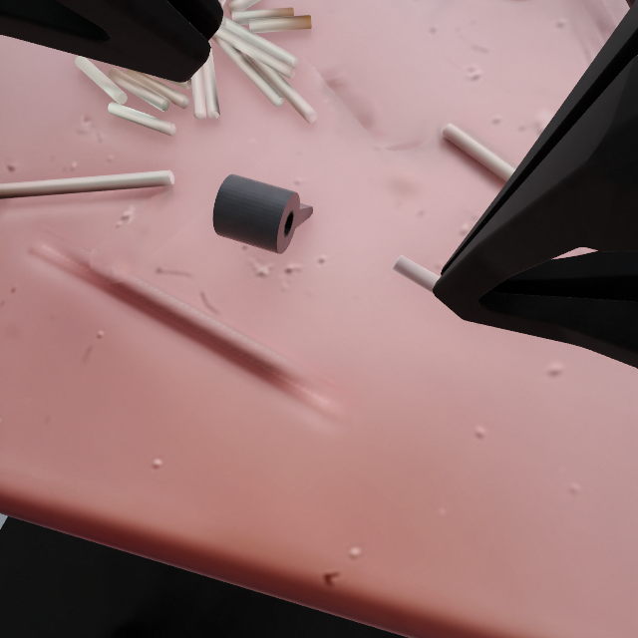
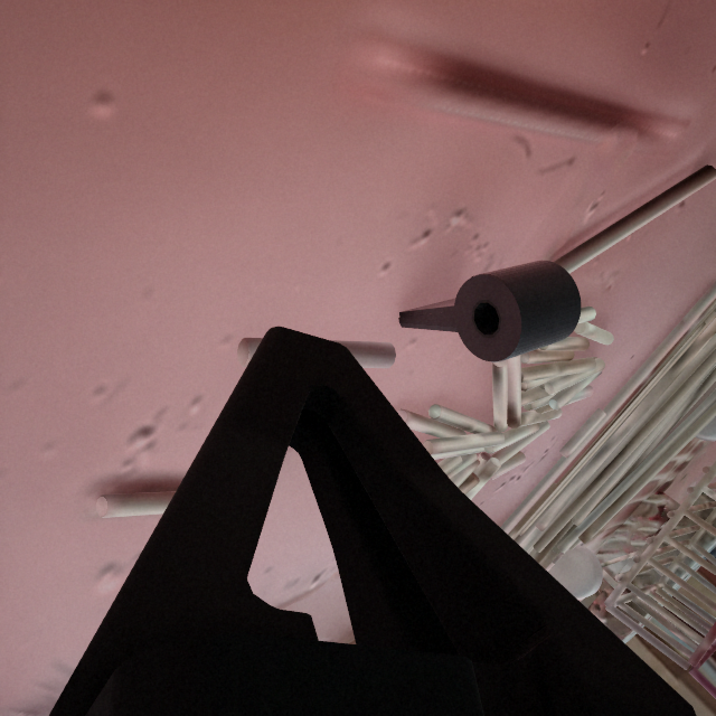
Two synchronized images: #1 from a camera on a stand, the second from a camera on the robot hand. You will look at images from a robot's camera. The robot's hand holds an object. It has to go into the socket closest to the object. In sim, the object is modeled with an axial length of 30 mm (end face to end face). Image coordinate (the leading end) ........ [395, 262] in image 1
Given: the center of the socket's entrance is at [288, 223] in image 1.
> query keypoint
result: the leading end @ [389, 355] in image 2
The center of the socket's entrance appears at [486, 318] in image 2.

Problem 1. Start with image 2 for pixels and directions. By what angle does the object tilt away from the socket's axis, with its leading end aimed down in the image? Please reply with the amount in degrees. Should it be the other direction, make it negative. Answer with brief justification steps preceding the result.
Leading end at [389, 355]
30 mm back along its center line: [244, 351]
If it were straight, that would be at [252, 395]
The difference has a component of 44.2 px up in the image
At about 6.11 px/mm, that's 44.2 / 6.11 = 7.2 mm
Its back end leans asin(7.2 / 30) = 14° that way, so its leading end points down in the image
=> +14
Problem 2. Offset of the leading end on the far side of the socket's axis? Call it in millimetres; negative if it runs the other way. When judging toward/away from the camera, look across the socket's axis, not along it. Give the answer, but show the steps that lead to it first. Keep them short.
Image 2: leading end at [389, 355], socket at [486, 318]
Image 1: leading end at [395, 262], socket at [288, 223]
Let g be the gap along the axis, d the offset away from image 2's camera, and s the offset downward in image 2
s ≈ 1.6 mm
In image 2 it looks 19.1 mm out along the axis: 0.68 g + 0.73 d = 19.1
In image 1 it looks 32.8 mm out along the axis: 0.97 g + 0.24 d - 0.11 s = 32.8
Solving: g = 35.8 mm, d = -7.2 mm
=> -7.2
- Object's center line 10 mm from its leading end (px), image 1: [425, 279]
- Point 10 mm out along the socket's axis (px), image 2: [455, 327]
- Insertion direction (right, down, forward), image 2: [0.77, -0.22, 0.60]
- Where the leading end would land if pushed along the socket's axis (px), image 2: [513, 318]
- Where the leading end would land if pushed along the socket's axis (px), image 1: [281, 227]
